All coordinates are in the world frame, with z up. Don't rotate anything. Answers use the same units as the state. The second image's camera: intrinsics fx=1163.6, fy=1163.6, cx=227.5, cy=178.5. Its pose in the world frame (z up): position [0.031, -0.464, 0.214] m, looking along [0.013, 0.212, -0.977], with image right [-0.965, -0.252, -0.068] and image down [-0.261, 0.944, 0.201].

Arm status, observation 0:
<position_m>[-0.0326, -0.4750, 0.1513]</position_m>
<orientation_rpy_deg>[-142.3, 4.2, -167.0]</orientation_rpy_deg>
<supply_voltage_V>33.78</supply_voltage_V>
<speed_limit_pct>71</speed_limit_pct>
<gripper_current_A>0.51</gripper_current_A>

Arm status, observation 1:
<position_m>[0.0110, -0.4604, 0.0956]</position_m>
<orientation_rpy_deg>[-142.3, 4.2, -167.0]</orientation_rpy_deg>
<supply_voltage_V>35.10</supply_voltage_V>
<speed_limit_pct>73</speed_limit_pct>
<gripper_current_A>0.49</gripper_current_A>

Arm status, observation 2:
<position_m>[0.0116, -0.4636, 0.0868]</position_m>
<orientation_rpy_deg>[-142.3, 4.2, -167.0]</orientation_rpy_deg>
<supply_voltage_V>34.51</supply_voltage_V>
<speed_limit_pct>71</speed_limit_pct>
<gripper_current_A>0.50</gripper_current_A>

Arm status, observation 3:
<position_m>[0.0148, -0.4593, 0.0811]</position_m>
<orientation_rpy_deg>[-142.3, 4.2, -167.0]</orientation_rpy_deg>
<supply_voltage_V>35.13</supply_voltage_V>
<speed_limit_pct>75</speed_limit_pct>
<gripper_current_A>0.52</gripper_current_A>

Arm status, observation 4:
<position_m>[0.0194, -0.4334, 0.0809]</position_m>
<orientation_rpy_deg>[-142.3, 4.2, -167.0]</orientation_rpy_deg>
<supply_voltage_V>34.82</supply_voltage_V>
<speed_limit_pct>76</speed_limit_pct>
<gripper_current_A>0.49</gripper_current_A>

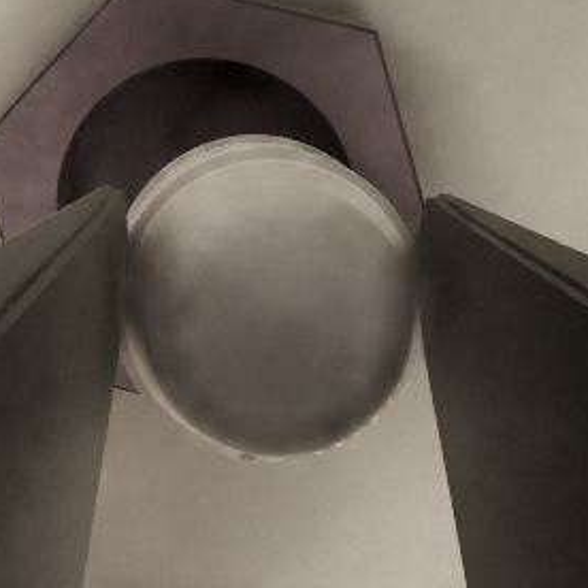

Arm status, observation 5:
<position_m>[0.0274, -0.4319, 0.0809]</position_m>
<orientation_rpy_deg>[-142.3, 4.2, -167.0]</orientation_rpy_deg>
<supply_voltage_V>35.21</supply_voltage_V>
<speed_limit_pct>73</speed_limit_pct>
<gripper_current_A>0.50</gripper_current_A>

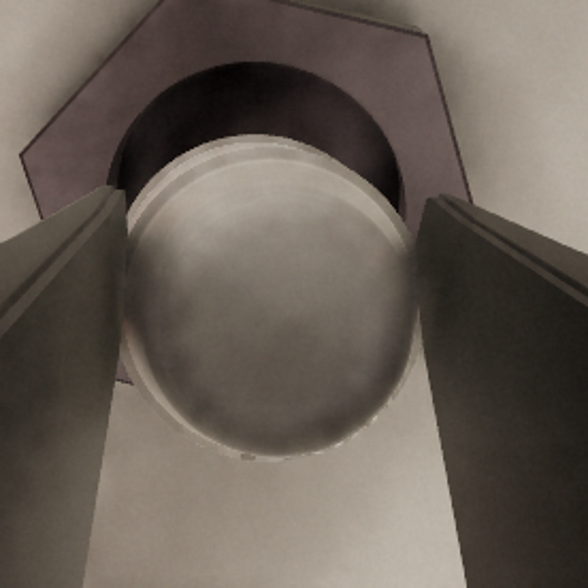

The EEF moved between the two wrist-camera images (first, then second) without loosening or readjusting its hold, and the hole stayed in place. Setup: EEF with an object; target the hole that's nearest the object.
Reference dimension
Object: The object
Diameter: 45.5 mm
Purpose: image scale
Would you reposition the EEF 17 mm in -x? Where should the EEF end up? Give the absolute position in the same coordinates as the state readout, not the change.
[0.0104, -0.4319, 0.0809]
